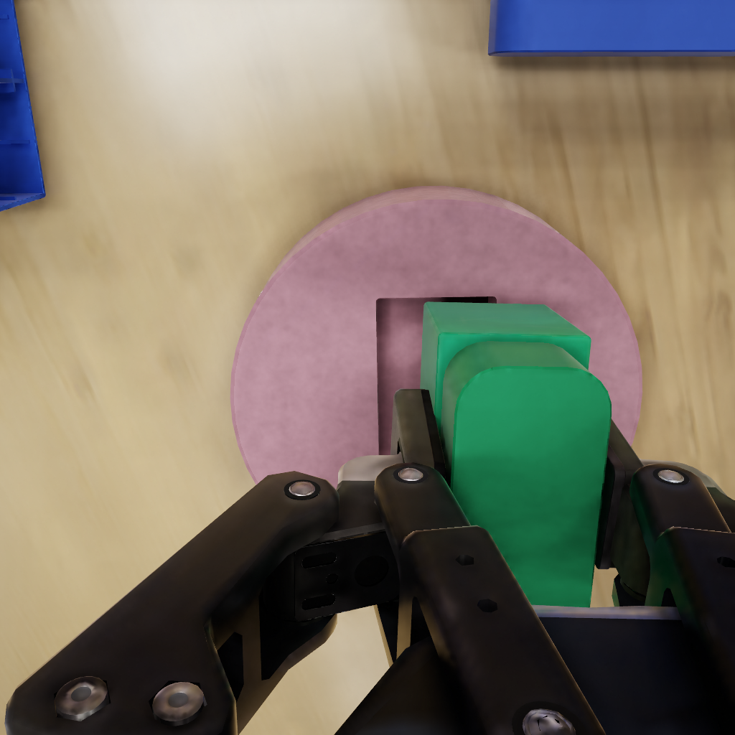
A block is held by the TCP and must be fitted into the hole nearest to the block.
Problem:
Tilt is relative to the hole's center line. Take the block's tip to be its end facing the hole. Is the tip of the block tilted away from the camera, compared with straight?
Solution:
Yes

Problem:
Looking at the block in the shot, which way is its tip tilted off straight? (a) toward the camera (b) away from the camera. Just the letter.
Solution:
b

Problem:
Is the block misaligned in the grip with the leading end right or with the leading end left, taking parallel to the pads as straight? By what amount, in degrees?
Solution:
0°

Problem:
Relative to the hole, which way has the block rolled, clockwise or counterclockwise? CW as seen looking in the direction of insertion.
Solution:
clockwise

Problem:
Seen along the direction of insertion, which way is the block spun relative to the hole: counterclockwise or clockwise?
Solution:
It's spun clockwise.

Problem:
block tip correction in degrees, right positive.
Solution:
3

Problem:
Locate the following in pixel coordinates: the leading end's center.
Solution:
[478, 422]

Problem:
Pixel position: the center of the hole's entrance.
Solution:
[434, 408]

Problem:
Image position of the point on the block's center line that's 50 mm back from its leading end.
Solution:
[516, 504]

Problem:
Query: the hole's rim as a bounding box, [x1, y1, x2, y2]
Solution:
[375, 296, 496, 508]

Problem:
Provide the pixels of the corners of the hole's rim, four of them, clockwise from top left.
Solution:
[375, 298], [496, 296], [488, 507], [379, 508]

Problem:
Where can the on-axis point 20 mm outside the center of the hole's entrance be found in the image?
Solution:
[440, 440]

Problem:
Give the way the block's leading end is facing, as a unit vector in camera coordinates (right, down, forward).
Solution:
[0.00, -0.25, 0.97]

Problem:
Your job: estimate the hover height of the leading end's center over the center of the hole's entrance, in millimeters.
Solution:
12.5 mm

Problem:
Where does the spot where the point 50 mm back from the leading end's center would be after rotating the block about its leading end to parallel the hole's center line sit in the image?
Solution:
[509, 528]

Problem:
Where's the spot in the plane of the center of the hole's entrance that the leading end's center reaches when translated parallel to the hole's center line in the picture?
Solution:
[472, 403]
